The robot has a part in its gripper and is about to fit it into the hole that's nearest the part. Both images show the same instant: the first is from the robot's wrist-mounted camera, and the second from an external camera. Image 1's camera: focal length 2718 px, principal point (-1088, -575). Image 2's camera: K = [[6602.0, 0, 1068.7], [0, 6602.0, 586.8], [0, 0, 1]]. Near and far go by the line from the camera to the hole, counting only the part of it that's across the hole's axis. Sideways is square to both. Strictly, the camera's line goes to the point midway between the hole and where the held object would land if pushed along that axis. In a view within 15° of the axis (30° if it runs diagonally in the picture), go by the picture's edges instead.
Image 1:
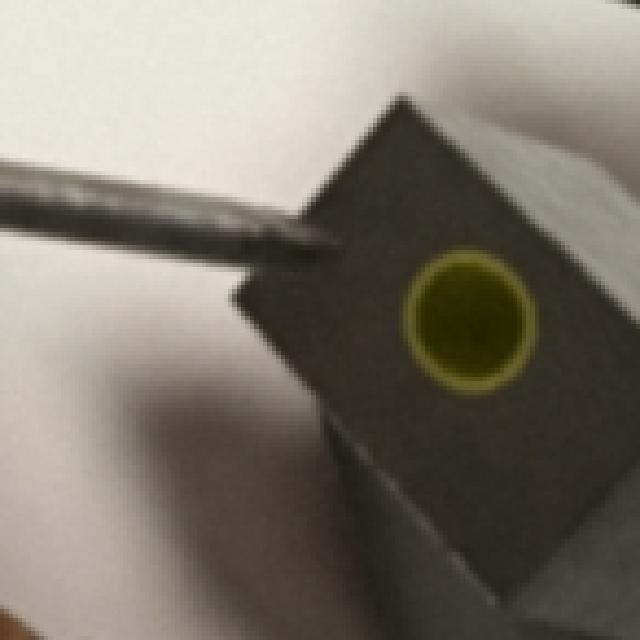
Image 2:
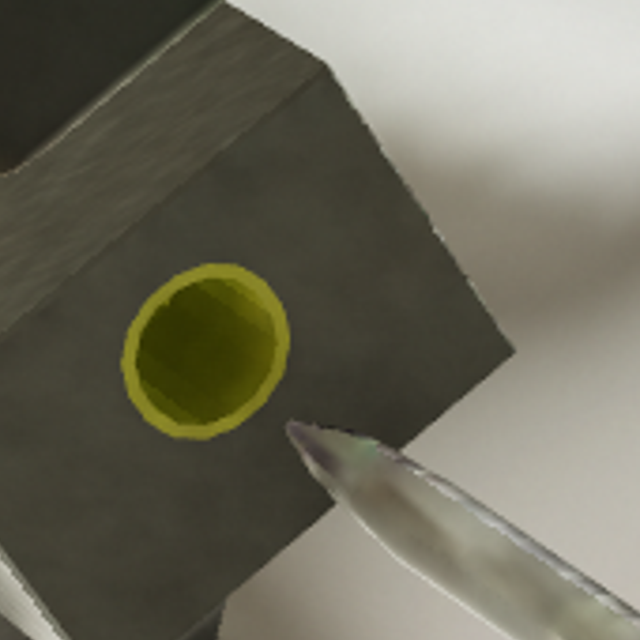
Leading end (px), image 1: (348, 253)
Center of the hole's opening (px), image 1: (468, 320)
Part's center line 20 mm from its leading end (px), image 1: (176, 224)
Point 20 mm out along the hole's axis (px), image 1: (312, 271)
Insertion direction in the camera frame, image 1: [0.86, 0.33, 0.39]
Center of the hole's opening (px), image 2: (206, 351)
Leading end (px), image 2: (289, 426)
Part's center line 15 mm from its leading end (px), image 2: (423, 519)
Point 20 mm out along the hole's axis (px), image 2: (353, 455)
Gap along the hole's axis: 1.58 cm
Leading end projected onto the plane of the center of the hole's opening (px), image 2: (174, 345)
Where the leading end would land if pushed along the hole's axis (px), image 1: (471, 292)
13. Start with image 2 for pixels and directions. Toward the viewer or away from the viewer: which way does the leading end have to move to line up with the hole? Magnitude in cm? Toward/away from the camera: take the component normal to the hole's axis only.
0.22 cm away
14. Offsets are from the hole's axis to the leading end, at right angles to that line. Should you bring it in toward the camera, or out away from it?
Out away from it
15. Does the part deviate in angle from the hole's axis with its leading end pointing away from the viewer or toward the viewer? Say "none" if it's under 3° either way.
Toward
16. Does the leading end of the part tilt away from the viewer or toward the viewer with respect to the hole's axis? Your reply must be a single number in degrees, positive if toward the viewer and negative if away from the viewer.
+6
